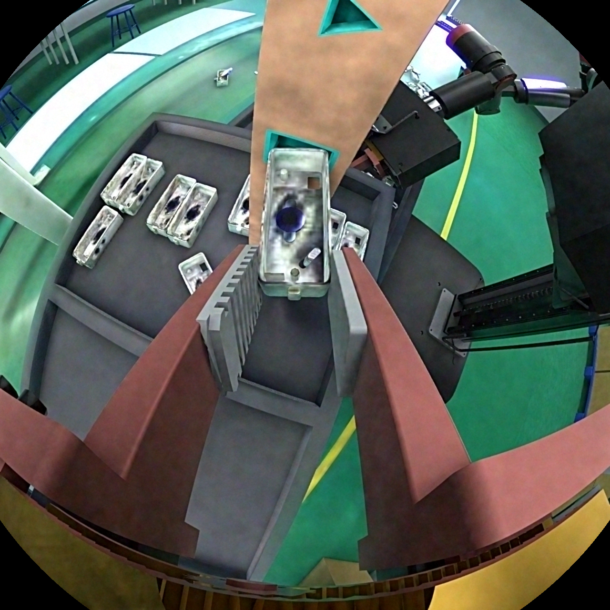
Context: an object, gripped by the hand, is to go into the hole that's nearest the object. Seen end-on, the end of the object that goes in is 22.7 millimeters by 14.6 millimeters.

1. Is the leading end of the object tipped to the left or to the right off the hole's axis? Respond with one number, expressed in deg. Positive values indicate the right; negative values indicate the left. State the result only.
-14
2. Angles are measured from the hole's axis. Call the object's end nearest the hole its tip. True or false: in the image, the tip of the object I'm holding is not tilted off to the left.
False
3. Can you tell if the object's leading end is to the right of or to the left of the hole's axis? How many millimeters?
0.3 mm right
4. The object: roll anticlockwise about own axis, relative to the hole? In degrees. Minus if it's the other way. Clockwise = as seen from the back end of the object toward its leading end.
10
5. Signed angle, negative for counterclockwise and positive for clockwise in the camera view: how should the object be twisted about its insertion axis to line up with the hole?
10°
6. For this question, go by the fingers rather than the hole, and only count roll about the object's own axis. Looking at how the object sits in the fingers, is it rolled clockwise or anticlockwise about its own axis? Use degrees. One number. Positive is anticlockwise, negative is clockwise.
-1
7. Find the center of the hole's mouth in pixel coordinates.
(298, 156)
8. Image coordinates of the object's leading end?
(298, 157)
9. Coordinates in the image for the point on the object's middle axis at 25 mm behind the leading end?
(296, 205)
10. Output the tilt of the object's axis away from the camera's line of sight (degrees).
45
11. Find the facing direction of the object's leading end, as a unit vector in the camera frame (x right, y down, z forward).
[0.01, -0.98, 0.21]
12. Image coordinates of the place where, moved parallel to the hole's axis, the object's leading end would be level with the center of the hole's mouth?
(299, 155)
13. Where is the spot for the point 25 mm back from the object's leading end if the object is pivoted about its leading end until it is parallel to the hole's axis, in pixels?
(280, 203)
